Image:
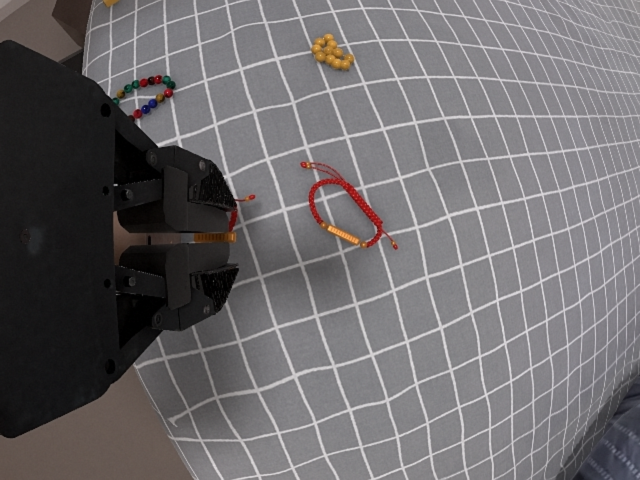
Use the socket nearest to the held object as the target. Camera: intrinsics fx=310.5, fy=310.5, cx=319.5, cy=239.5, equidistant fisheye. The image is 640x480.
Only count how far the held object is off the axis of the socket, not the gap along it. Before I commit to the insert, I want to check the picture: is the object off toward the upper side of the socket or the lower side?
It's off toward the upper side in the picture.
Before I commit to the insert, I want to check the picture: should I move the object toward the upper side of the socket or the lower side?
Move it toward the lower side in the picture.
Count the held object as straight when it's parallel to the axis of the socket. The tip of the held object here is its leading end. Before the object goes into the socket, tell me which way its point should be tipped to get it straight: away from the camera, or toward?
Toward
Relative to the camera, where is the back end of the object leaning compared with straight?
Toward the camera
